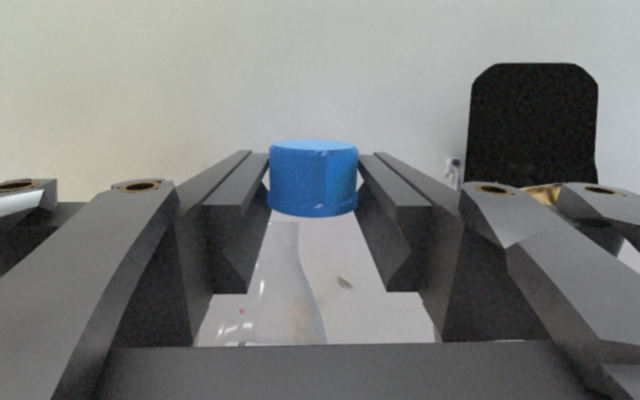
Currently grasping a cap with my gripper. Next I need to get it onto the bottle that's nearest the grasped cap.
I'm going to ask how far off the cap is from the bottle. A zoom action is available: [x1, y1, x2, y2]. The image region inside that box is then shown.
[170, 50, 480, 360]
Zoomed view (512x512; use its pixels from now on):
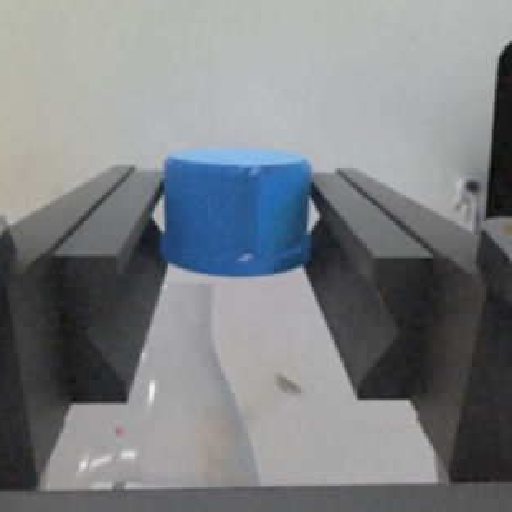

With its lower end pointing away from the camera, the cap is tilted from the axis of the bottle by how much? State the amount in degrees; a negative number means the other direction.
+19

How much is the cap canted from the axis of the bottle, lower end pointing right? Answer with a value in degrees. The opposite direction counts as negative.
+4
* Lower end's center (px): (235, 250)
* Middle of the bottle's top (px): (158, 281)
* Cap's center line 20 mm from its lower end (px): (237, 159)
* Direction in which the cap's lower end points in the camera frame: [-0.03, 0.95, 0.31]
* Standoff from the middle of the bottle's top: 8.5 mm
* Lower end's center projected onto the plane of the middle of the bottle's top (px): (233, 288)
